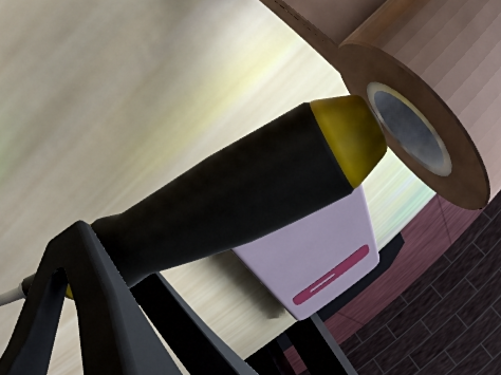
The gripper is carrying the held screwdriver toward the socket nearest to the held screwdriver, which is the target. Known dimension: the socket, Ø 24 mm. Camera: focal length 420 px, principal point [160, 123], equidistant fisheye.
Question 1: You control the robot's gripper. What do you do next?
Swing the held screwdriver's tail end 14° toward the bottom of the picture and 12° nearer to the camera, pivoting on its leading end. Move the held screwdriver 6.6 mm toward the bottom of the picture and 7.7 mm further from the camera. Then slide it straight in.

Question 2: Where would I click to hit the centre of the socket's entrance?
[408, 130]

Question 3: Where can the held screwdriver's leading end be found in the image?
[378, 119]

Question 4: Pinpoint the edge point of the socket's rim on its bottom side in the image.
[440, 167]

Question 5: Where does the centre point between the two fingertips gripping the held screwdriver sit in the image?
[96, 247]

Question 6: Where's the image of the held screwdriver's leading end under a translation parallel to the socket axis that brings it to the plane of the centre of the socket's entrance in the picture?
[396, 101]

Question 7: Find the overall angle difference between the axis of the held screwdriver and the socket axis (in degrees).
19°
